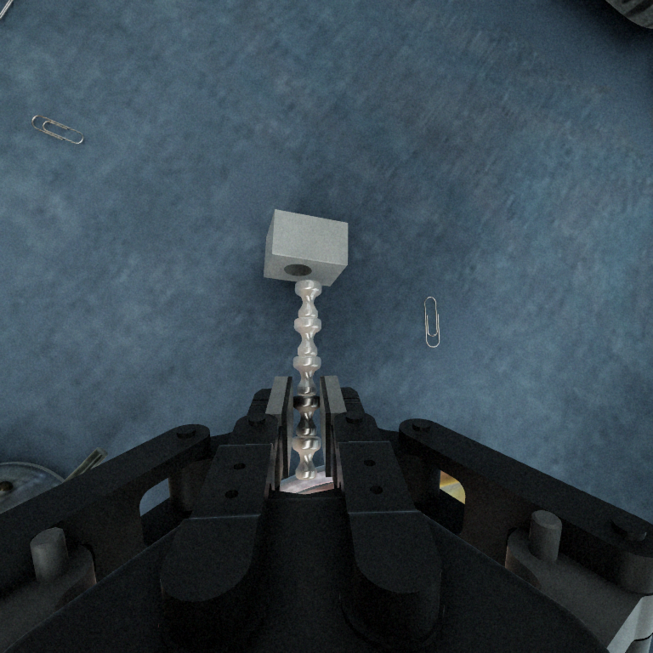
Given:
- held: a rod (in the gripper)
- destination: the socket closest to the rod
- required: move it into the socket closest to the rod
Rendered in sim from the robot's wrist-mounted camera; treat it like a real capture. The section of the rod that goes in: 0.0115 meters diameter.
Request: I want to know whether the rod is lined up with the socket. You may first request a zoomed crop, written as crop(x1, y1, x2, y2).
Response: crop(220, 220, 370, 370)
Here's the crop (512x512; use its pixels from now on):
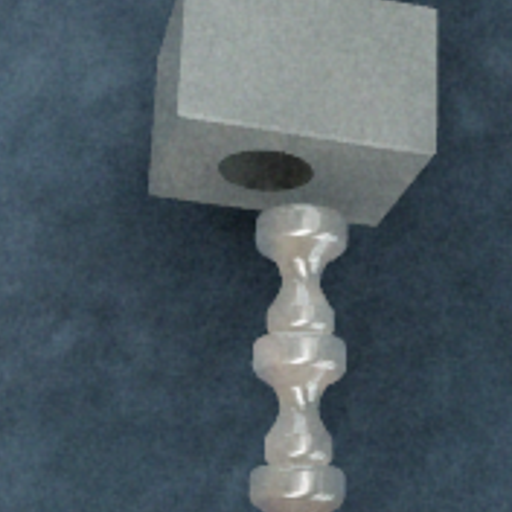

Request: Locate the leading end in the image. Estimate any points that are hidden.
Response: (301, 216)

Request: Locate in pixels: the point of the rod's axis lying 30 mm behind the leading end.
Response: (299, 451)

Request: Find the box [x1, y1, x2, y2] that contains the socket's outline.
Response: [218, 150, 313, 191]

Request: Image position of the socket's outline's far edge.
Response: (265, 191)

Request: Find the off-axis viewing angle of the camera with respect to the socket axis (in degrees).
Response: 65 degrees

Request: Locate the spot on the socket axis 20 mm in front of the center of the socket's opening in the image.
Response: (259, 318)

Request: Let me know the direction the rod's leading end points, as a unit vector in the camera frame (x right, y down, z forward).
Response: [0.00, -0.98, 0.20]

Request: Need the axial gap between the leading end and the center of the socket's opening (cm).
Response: 0.64 cm

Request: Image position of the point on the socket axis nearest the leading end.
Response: (263, 217)

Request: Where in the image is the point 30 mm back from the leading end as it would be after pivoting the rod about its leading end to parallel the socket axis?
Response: (293, 447)

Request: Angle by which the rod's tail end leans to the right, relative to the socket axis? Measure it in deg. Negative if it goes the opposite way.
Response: +1

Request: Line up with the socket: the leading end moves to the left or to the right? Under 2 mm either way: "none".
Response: left

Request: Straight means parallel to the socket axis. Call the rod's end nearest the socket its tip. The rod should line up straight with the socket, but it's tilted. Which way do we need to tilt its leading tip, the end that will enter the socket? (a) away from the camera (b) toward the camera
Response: a
